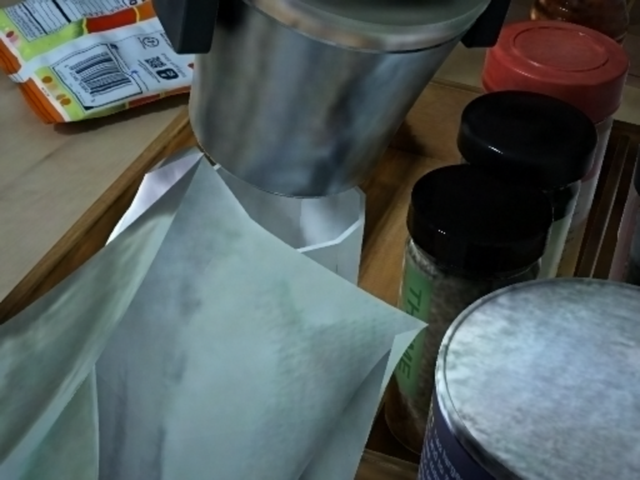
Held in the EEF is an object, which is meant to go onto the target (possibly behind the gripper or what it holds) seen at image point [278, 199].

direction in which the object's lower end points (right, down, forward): [-0.26, 0.64, 0.72]
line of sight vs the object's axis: 48°
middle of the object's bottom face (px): [285, 126]
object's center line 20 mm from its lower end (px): [306, 65]
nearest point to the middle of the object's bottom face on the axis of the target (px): [281, 158]
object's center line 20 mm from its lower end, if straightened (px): [290, 52]
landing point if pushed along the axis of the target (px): [283, 166]
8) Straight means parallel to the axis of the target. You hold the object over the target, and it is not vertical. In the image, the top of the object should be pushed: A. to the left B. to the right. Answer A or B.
A
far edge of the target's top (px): [281, 152]
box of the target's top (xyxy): [190, 152, 366, 252]
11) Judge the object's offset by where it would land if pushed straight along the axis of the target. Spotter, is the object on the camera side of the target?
No
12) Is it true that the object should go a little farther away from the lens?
No
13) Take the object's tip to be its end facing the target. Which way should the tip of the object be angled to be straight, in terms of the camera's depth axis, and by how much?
Toward the camera, 12°
